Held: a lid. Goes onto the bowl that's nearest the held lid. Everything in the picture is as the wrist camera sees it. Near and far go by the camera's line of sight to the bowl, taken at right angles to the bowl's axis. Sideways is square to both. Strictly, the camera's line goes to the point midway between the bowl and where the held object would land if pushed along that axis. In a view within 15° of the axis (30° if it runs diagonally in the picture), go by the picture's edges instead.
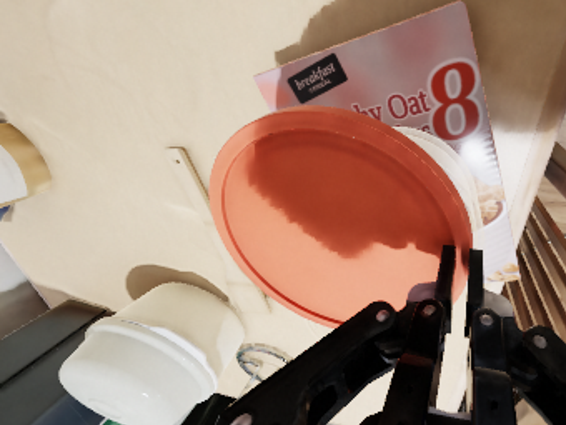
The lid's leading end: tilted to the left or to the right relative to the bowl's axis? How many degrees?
right, 1°
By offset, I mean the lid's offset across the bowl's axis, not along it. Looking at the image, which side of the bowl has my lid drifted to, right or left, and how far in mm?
Left, 24.8 mm
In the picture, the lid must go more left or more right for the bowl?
More right
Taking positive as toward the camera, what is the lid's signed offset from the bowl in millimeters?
+14.5 mm
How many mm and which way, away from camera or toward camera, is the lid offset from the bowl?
14.5 mm toward the camera.
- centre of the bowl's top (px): (381, 242)
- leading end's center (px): (341, 237)
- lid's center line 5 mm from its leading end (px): (337, 242)
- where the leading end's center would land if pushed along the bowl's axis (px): (358, 212)
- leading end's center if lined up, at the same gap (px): (368, 270)
